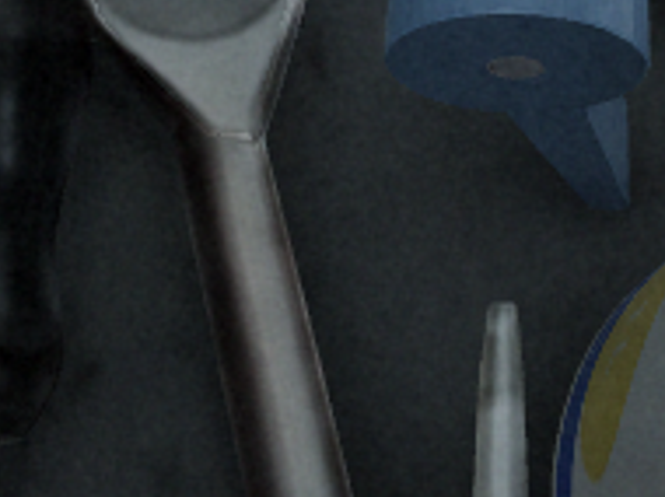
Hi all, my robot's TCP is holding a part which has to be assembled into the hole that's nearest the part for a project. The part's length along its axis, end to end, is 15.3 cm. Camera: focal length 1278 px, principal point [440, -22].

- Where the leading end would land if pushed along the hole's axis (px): [510, 62]
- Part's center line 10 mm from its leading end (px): [501, 379]
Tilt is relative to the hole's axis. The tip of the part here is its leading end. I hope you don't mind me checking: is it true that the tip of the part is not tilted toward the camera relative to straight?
No
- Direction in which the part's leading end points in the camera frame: [0.03, -0.96, 0.29]
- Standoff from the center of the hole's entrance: 35 mm
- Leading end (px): [502, 301]
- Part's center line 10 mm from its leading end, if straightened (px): [500, 378]
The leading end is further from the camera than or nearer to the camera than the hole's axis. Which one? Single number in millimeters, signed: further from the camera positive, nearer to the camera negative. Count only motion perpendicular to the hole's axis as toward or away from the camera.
-2
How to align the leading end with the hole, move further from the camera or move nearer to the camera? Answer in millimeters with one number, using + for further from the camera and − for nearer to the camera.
2
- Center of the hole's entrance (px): [515, 68]
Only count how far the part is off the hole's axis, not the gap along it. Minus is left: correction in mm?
1 mm
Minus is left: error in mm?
-1 mm
